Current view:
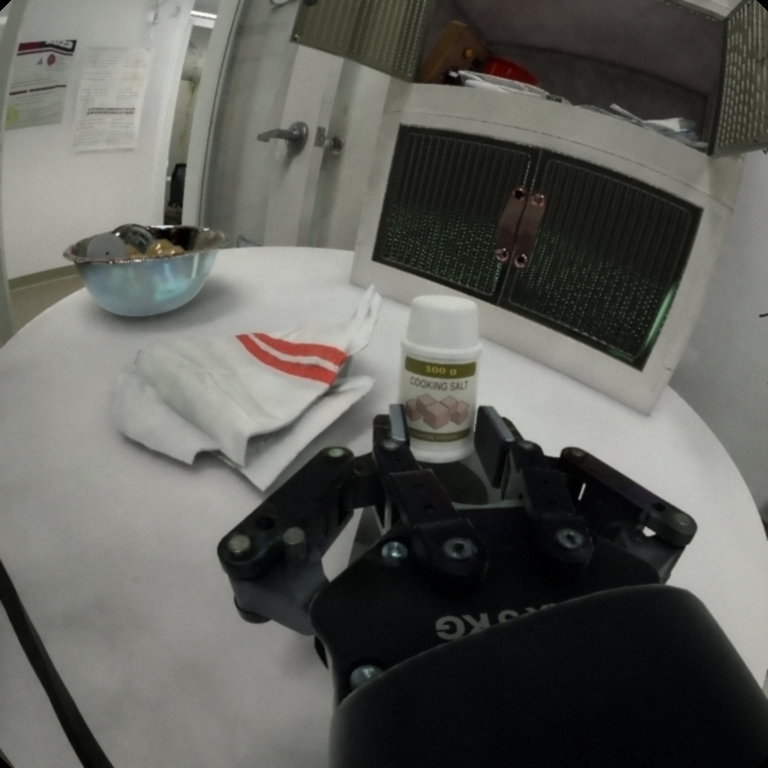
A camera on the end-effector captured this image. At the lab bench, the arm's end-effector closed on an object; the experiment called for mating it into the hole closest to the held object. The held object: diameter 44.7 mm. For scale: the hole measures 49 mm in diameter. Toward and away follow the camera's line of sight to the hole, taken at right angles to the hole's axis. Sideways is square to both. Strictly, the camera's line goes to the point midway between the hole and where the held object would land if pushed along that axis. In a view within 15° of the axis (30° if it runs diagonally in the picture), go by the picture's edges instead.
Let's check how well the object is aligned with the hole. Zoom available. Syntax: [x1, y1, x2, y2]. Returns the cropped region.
[290, 230, 650, 590]
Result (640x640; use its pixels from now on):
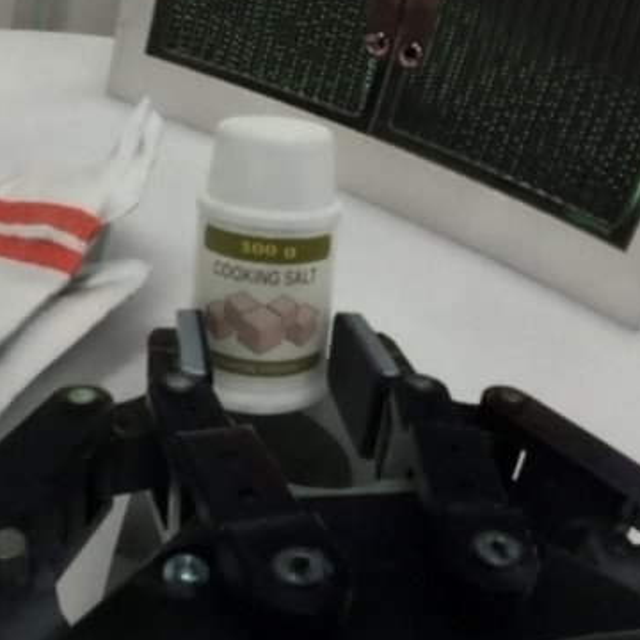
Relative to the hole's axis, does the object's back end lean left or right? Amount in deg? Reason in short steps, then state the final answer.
Bottom at x=252, y=373
50 mm back along its center line: x=269, y=200
If it were straight, that would be at x=305, y=216
The difference has a component of 40.7 px left
At about 3.98 px/mm, that's 40.7 / 3.98 = 10.2 mm
Its back end leans asin(10.2 / 50) = 12° that way, so its bottom points right
Answer: 12° left
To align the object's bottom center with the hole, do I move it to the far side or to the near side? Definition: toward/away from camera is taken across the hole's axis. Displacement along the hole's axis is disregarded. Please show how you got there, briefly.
Bottom at x=252, y=373, hole at x=273, y=458
Gap along the axis ≈ 18.3 mm
Pushed straight in, it lands at x=236, y=419
Its miss has a component of 23.8 px to the far side
Scale that way ≈ 2.28 px/mm
Offset = 23.8 / 2.28 = 10.4 mm
Answer: near side
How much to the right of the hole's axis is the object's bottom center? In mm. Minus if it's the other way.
-14.3
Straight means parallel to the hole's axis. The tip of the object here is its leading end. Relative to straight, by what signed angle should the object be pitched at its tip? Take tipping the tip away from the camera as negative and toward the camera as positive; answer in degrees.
-6°
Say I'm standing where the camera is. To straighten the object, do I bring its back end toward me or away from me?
Toward
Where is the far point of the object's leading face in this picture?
x=269, y=340
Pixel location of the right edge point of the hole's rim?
x=352, y=487
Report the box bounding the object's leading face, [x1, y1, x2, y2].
[174, 338, 330, 416]
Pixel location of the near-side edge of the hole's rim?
x=251, y=518
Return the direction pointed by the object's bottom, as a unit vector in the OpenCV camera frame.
[-0.04, 0.93, 0.36]
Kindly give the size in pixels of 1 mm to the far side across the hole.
2.4
